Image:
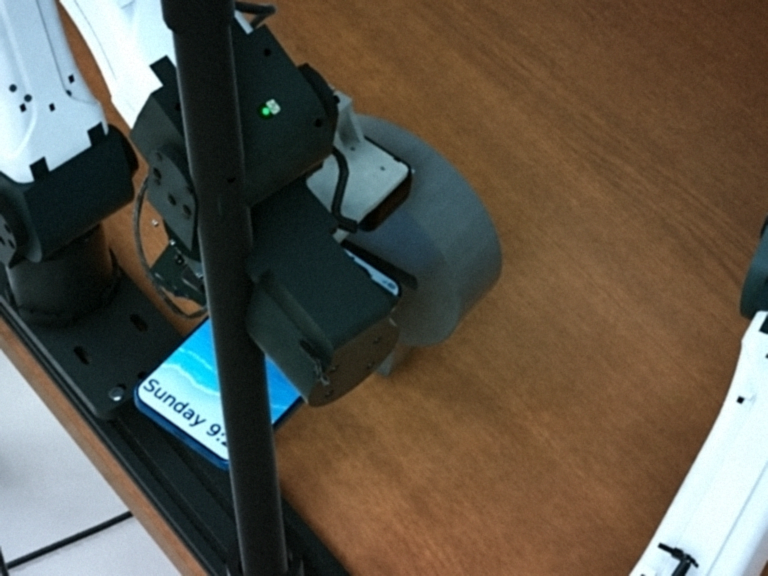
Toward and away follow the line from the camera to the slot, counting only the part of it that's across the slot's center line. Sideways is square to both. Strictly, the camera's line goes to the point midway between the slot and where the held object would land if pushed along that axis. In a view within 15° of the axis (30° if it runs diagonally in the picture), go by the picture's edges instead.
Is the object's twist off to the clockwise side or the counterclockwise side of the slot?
clockwise

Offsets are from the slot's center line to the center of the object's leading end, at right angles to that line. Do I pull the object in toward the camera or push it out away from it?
Push it out away from the camera, 2.3 mm.
